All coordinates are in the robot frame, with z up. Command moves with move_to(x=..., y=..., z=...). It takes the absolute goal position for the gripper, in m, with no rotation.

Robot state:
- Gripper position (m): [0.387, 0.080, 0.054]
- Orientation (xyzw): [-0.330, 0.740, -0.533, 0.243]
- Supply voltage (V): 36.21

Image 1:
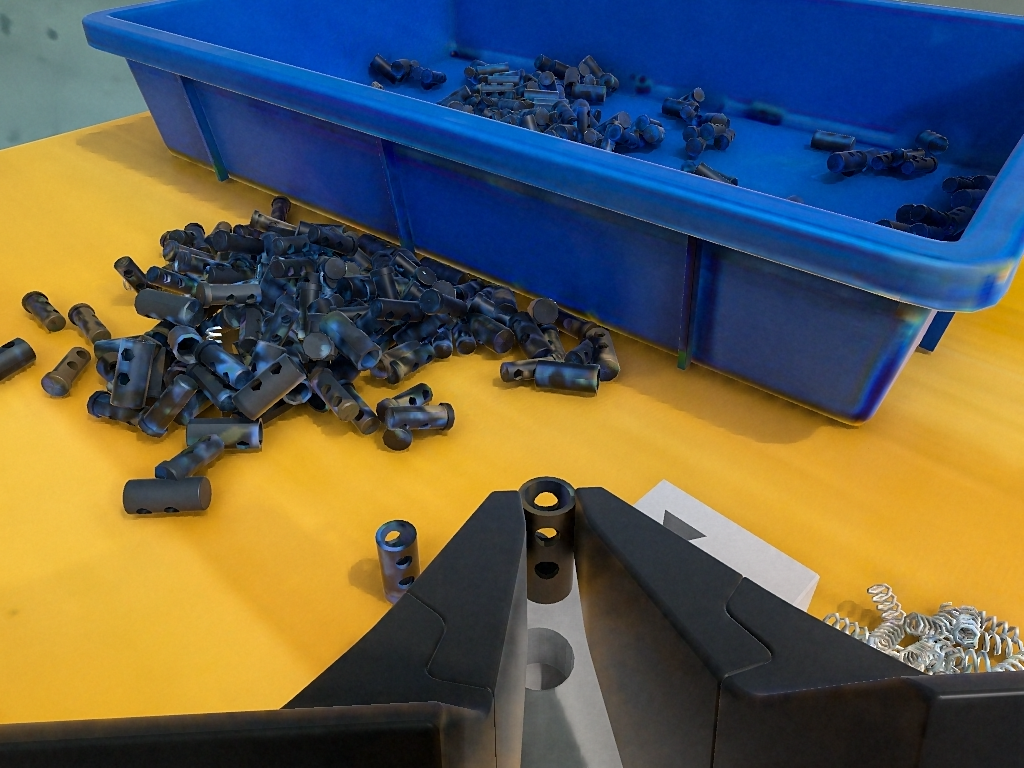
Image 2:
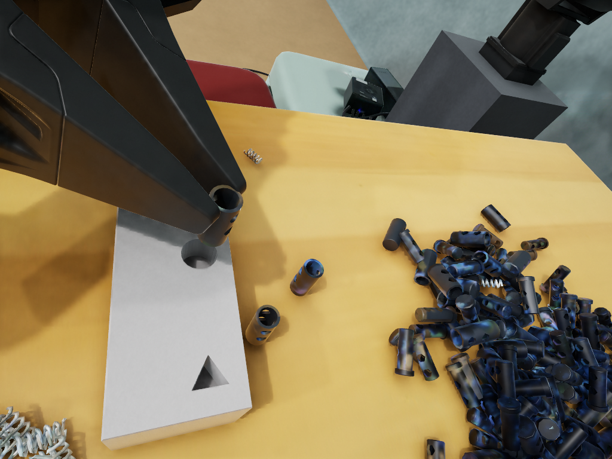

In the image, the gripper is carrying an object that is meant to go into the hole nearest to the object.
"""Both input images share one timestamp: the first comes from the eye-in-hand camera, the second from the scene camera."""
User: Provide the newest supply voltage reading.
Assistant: 36.21 V
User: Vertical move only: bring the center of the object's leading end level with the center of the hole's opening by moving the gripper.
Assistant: move_to(x=0.387, y=0.080, z=0.039)
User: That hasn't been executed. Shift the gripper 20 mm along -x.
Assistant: move_to(x=0.367, y=0.080, z=0.054)
